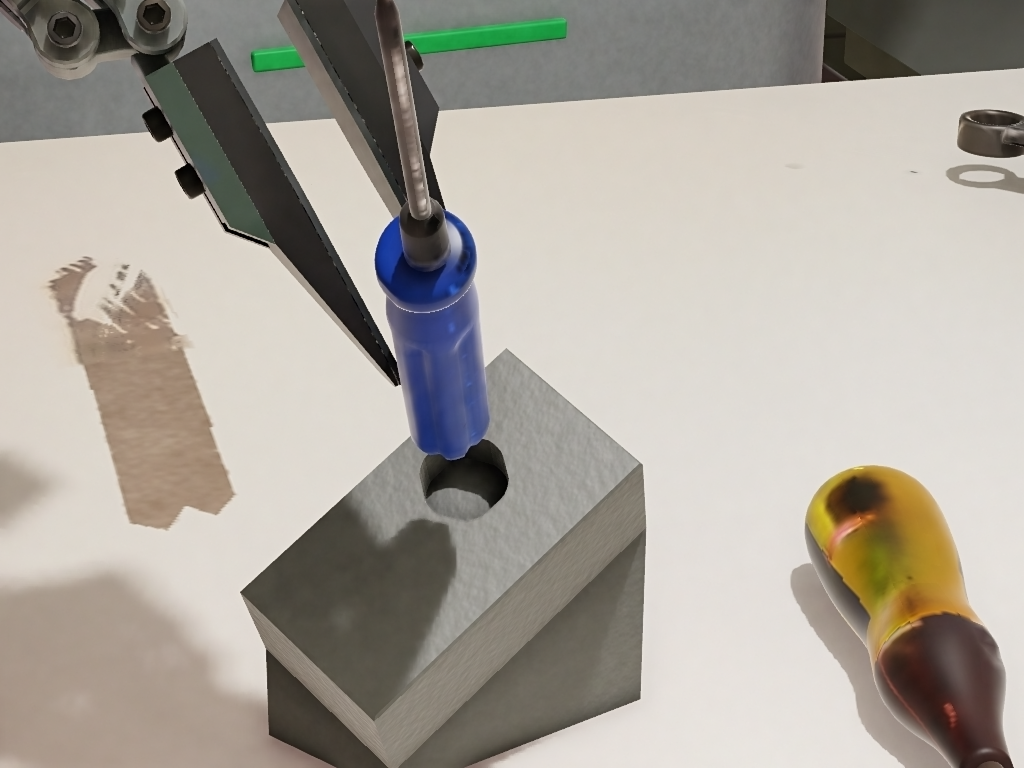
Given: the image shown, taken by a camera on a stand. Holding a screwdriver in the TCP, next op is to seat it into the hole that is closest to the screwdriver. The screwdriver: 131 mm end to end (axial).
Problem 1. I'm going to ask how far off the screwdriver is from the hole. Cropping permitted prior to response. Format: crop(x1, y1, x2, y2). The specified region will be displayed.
crop(320, 270, 630, 580)
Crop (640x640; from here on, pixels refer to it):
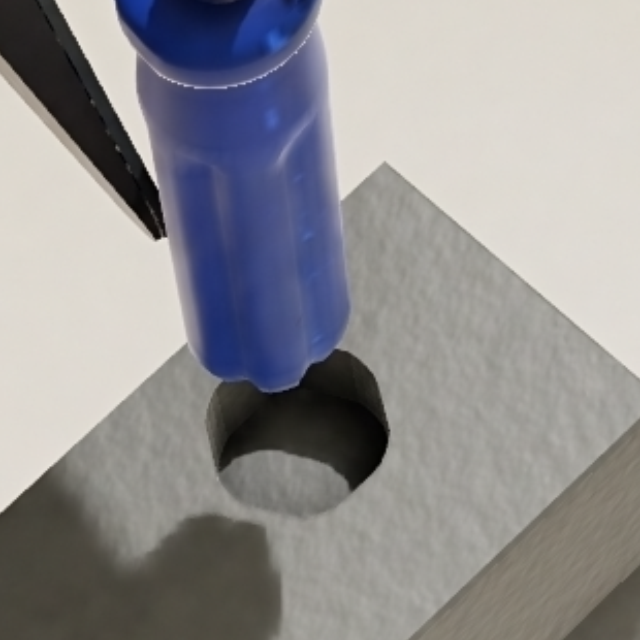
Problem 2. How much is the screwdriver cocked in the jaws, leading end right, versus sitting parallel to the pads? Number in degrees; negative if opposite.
-3
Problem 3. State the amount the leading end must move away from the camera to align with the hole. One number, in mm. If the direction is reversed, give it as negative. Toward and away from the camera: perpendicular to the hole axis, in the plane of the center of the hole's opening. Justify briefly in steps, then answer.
Leading end at (268, 332), hole at (296, 427)
Gap along the axis ≈ 19.6 mm
Pushed straight in, it lands at (291, 434)
Its miss has a component of 6.0 px toward the camera
Scale that way ≈ 10.66 px/mm
Offset = 6.0 / 10.66 = 0.6 mm
Answer: 0.6
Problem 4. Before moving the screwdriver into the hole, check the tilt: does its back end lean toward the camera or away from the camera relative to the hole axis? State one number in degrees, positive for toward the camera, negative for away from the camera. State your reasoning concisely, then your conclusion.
If it were straight, the screwdriver would be seen about 27° from end-on
It's seen about 23° from end-on
Its back end leans 27 - 23 = 4° toward the camera, so its leading end points away from the camera
Answer: 4
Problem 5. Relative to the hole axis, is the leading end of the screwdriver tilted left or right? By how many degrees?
1° left
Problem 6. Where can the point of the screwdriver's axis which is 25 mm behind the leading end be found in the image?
(249, 204)
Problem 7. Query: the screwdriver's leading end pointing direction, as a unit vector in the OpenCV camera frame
[0.04, 0.41, 0.91]
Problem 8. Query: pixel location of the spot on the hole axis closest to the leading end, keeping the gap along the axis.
(274, 325)
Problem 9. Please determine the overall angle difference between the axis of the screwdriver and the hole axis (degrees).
4
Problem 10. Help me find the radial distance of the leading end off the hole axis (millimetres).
0.8
